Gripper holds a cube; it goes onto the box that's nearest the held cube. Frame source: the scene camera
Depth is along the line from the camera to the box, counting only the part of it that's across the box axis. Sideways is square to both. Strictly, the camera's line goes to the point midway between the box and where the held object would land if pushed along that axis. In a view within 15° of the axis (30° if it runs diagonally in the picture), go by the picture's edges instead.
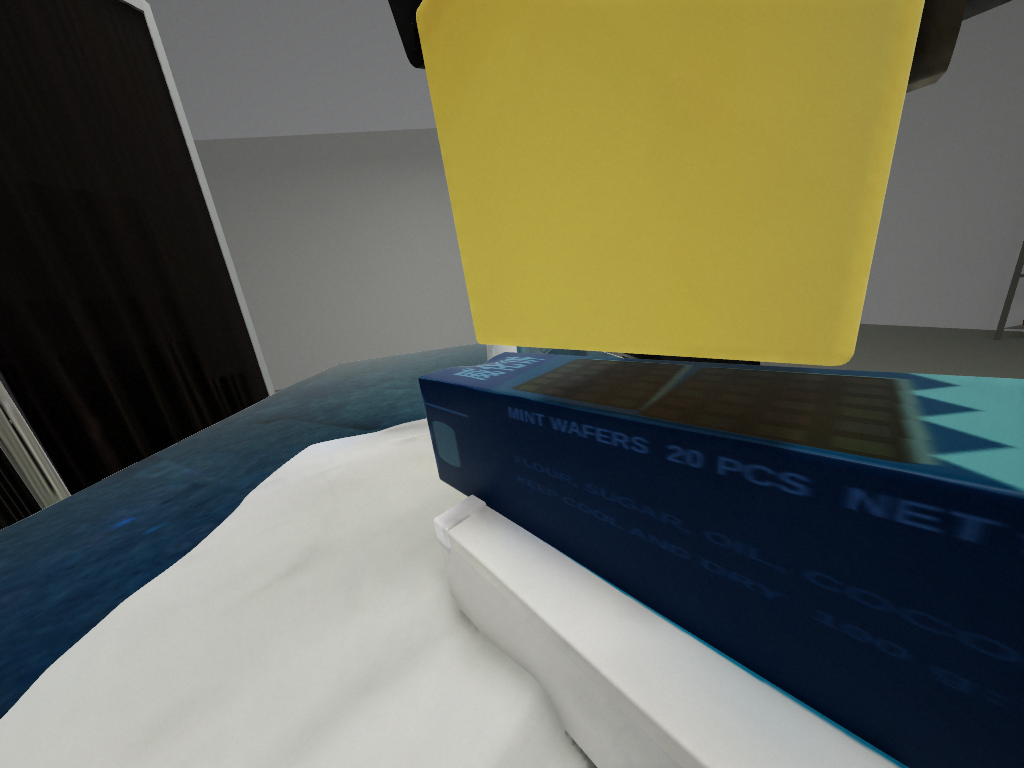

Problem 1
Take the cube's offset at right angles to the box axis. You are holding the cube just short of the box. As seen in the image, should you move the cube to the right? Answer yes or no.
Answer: Yes
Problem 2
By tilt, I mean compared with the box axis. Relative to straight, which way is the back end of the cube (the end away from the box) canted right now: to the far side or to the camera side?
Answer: Camera side
